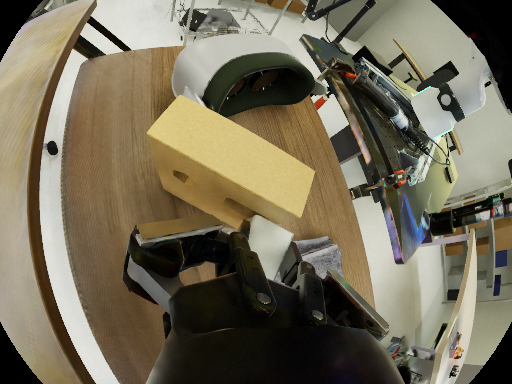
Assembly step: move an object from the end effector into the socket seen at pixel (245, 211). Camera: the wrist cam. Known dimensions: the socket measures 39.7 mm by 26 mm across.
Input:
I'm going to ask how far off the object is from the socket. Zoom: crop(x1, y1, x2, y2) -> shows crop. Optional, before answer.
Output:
crop(220, 130, 390, 300)
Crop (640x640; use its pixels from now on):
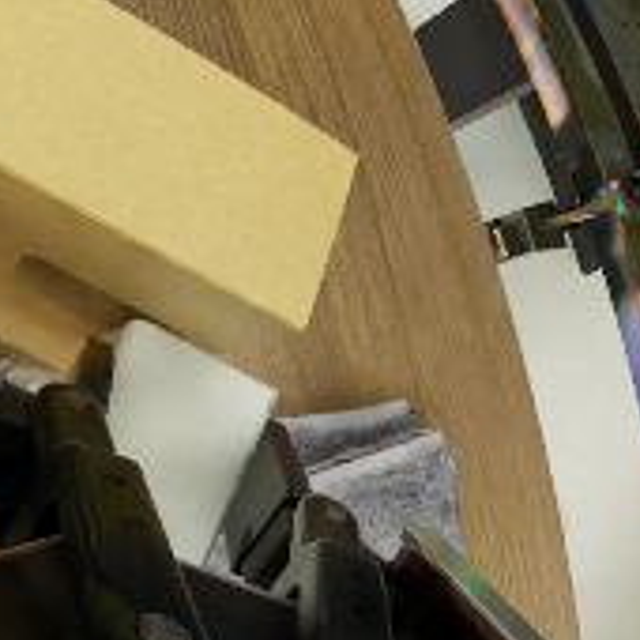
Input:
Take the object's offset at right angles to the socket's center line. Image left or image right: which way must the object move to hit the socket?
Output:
Image left
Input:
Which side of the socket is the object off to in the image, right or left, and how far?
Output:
Right, 25.4 mm
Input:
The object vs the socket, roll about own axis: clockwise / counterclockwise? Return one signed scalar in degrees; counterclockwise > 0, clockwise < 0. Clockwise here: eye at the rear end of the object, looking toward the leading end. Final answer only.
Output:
0
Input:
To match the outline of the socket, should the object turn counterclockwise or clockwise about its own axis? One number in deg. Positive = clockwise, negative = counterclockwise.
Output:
0
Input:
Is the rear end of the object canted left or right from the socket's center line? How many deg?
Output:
1° left
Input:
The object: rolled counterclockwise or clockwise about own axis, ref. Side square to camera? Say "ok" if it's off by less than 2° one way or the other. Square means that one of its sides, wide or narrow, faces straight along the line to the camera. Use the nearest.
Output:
clockwise
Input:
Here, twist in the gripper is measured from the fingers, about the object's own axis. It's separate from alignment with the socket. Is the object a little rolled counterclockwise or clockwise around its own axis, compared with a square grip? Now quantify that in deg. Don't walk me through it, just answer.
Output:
7° clockwise
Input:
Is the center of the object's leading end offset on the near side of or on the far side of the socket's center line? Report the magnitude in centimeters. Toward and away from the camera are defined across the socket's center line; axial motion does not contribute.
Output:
Unclear from this view: probably between 0.30 cm to the far side and 1.50 cm to the far side. I'd look again from closer, or from another side.
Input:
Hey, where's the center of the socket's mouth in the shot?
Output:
(94, 306)
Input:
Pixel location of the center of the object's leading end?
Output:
(194, 357)
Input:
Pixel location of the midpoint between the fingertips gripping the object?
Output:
(166, 415)
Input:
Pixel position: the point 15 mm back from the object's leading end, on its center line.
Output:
(169, 416)
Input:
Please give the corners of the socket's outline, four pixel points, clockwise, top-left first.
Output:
(27, 250), (193, 337), (149, 352), (5, 277)
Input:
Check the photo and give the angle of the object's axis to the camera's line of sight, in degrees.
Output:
75
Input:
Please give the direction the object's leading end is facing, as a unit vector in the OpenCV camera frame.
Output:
[0.39, -0.84, 0.37]
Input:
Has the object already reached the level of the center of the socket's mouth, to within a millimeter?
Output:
yes
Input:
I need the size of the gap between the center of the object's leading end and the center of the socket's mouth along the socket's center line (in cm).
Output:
0.02
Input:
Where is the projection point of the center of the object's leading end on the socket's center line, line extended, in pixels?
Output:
(93, 307)
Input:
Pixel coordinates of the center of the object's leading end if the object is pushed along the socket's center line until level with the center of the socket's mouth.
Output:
(194, 356)
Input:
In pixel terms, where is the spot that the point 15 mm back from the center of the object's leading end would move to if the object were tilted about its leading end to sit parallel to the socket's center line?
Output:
(170, 416)
